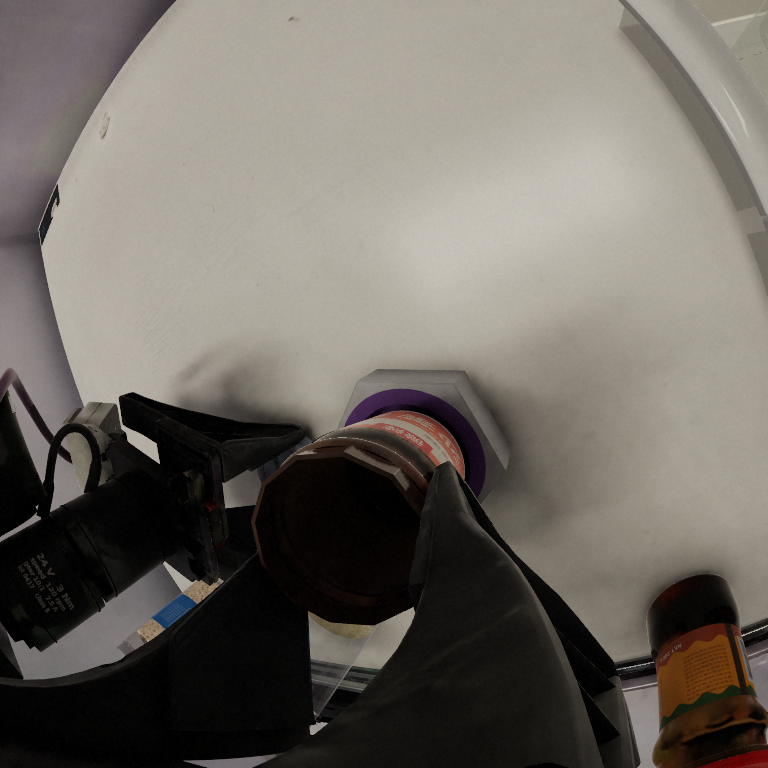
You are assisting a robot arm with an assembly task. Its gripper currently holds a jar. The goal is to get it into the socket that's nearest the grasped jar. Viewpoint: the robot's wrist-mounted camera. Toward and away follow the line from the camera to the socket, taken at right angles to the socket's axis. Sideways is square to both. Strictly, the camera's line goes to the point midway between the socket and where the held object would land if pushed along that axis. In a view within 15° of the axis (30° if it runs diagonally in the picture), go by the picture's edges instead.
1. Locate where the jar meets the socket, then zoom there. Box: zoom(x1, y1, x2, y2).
zoom(230, 270, 610, 650)
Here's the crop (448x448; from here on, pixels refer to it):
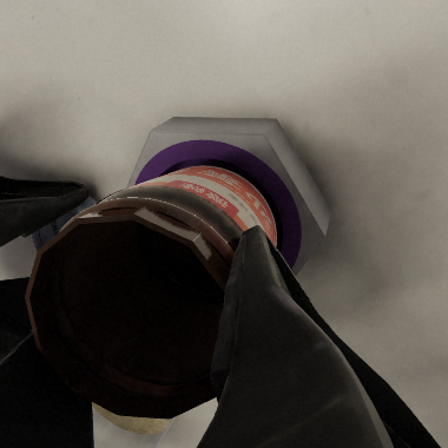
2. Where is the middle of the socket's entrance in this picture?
(211, 227)
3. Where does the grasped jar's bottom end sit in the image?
(206, 235)
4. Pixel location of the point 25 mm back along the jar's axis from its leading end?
(193, 250)
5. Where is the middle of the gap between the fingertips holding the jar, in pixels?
(134, 271)
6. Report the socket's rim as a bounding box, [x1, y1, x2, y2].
[146, 158, 282, 287]
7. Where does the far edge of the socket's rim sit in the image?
(177, 270)
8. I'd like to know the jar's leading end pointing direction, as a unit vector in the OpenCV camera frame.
[0.25, -0.01, 0.97]
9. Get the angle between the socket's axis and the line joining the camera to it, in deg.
35 degrees
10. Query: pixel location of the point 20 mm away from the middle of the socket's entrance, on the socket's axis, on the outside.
(194, 248)
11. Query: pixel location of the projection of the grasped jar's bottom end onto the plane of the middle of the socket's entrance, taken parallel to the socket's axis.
(212, 226)
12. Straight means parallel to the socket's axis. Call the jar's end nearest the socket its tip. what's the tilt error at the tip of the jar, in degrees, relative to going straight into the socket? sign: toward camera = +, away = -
-18°
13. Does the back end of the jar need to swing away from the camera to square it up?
Yes
